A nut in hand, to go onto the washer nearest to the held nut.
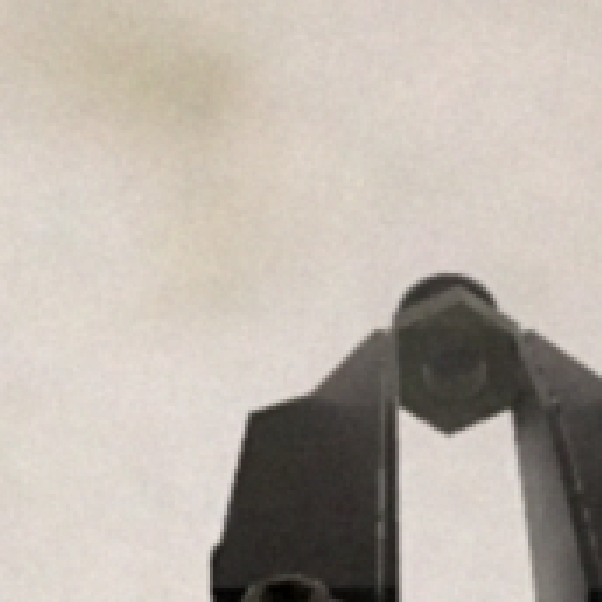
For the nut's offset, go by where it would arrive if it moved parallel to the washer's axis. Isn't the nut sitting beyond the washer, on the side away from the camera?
No
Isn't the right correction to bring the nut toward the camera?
No
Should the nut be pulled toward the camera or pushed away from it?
pushed
